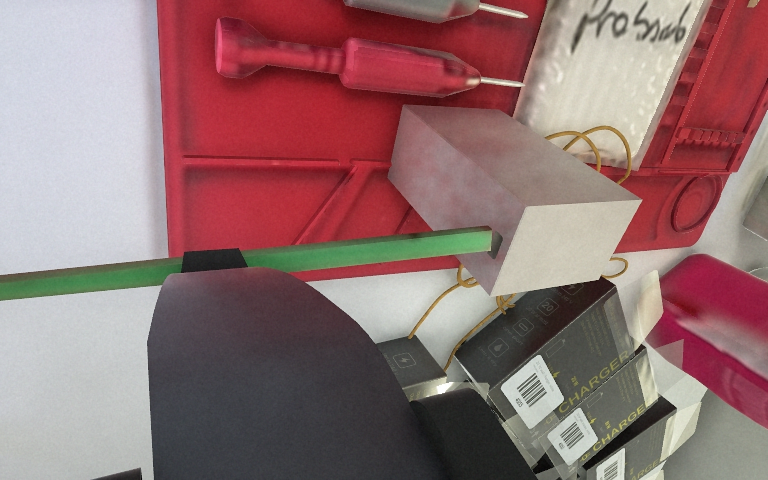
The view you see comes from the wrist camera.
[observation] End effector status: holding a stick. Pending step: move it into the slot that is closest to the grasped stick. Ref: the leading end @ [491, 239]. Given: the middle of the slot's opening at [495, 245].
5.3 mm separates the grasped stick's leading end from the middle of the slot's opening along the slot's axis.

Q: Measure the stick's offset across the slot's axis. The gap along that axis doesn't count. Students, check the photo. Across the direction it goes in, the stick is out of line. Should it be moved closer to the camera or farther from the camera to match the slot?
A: Farther
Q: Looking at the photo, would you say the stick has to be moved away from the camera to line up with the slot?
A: Yes
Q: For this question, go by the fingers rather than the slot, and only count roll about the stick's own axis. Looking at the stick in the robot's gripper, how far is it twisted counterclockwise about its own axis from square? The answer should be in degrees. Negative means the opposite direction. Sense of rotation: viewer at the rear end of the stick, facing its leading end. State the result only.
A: 6
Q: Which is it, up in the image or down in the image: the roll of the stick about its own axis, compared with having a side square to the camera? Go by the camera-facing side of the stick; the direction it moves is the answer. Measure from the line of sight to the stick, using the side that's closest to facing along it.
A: Down
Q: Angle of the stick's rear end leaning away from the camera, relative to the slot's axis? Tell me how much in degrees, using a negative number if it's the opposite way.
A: 0
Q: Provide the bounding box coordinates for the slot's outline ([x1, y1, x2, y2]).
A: [487, 230, 503, 261]
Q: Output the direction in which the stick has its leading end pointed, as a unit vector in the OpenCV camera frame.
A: [0.90, -0.08, 0.43]
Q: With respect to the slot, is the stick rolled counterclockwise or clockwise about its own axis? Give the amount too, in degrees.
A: 5° counterclockwise
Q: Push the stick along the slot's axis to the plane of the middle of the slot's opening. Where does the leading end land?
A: [507, 238]
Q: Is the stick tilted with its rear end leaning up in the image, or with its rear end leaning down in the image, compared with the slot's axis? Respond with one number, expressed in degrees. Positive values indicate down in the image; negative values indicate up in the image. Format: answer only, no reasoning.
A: 0
